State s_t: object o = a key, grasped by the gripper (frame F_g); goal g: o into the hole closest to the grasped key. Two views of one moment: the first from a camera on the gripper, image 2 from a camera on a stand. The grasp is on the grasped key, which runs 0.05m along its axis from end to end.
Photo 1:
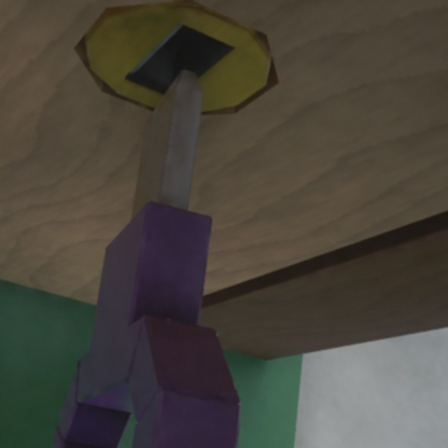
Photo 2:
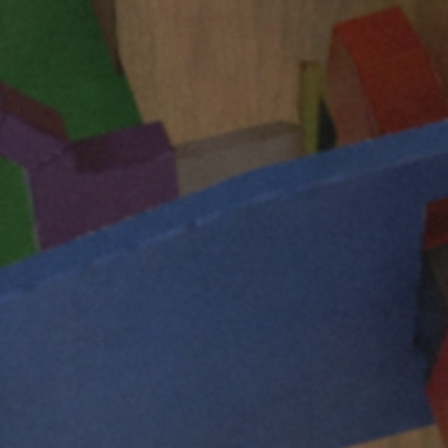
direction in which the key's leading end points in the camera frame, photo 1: [0.15, -0.96, 0.25]
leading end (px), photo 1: (176, 87)
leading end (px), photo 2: (305, 153)
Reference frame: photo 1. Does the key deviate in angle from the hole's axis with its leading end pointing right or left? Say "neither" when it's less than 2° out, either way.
neither
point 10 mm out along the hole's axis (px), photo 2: (238, 166)
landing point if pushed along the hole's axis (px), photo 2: (327, 148)
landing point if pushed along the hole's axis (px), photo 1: (180, 65)
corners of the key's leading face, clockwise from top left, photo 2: (301, 117), (308, 130), (309, 189), (303, 176)
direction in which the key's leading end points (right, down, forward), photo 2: [0.96, -0.24, 0.11]
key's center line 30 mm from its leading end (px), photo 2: (41, 216)
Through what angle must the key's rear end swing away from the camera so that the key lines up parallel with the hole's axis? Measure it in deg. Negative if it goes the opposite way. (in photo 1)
+1
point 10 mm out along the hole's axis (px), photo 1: (161, 156)
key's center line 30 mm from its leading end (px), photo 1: (132, 388)
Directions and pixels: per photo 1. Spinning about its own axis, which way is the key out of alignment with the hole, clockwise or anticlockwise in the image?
It's out anticlockwise.
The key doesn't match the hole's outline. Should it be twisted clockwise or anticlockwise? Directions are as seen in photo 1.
clockwise
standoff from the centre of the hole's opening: 2.5 mm
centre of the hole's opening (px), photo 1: (176, 64)
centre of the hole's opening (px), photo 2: (325, 145)
